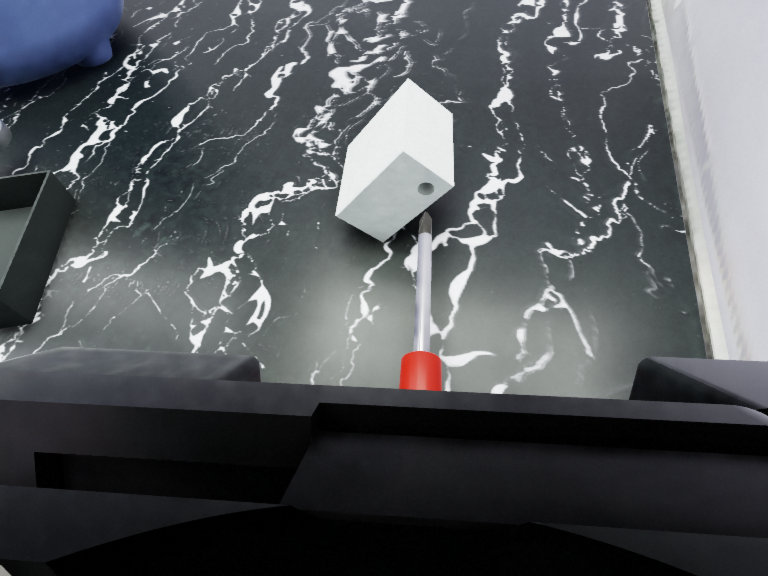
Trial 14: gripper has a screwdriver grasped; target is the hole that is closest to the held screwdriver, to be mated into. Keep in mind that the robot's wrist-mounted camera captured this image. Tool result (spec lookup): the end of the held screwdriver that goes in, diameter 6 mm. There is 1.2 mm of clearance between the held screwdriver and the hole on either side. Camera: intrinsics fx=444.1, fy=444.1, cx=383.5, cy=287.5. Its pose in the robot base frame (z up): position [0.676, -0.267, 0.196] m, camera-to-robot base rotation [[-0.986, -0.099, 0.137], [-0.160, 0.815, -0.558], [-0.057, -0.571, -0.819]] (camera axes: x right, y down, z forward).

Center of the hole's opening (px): [425, 189]
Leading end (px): [425, 212]
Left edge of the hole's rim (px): [417, 188]
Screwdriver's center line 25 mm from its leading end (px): [424, 252]
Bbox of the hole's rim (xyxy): [417, 182, 434, 195]
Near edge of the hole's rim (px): [426, 182]
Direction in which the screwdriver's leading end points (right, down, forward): [0.08, -0.79, 0.61]
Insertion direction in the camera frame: [0.07, -0.82, 0.57]
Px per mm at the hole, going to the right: 2.0
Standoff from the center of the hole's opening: 19 mm
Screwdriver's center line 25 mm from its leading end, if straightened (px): [424, 254]
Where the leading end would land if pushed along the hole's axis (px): [426, 184]
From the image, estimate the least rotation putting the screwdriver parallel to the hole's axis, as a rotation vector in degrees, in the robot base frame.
[-3, 0, 0]
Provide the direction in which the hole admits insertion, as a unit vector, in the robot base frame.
[0.09, -1.00, 0.00]
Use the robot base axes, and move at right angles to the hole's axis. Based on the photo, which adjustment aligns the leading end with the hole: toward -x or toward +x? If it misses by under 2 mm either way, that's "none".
none
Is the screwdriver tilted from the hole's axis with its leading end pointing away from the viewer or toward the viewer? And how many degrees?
3° away
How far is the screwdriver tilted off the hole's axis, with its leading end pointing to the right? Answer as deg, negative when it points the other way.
0
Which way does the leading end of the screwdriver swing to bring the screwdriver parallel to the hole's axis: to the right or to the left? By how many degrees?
0°
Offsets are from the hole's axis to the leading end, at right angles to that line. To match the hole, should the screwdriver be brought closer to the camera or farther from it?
Farther
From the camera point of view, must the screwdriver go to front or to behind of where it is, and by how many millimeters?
To behind, 3 mm
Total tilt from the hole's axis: 3°
